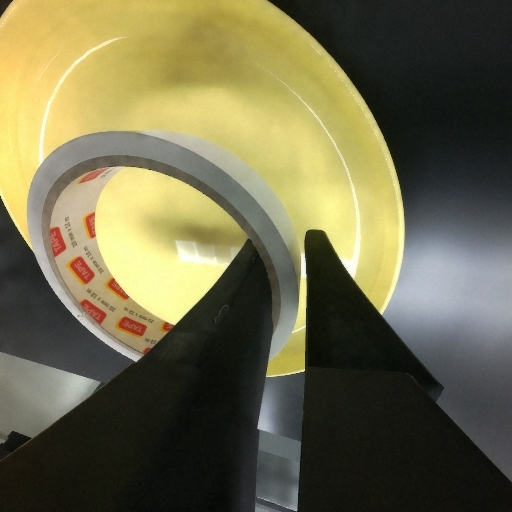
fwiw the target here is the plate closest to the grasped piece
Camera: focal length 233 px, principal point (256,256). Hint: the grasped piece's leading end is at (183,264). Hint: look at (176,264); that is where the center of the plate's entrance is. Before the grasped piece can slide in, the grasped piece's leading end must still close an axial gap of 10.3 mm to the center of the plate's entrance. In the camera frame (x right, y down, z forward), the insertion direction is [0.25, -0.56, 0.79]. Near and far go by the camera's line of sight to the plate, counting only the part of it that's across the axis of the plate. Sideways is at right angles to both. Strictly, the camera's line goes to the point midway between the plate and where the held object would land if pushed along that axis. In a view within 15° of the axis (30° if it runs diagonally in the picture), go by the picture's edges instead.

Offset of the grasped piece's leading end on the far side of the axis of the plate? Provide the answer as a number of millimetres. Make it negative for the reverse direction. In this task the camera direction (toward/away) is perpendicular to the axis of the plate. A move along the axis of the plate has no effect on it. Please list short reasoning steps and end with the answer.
Leading end at (183,264), plate at (176,264)
Gap along the axis ≈ 10.3 mm
Pushed straight in, it lands at (195,250)
Its miss has a component of 22.9 px to the near side
Scale that way ≈ 1.55 px/mm
Offset = 22.9 / 1.55 = 14.8 mm
Answer: -14.8
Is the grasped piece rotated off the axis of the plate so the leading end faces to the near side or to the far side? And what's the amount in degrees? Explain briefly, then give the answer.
Leading end at (183,264)
20 mm back along its center line: (154,295)
If it were straight, that would be at (153,299)
The difference has a component of 3.7 px to the near side
At about 1.75 px/mm, that's 3.7 / 1.75 = 2.1 mm
Its back end leans asin(2.1 / 20) = 6° that way, so its leading end points to the far side
Answer: Far side, 6 degrees
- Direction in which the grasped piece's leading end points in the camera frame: [0.21, -0.48, 0.85]
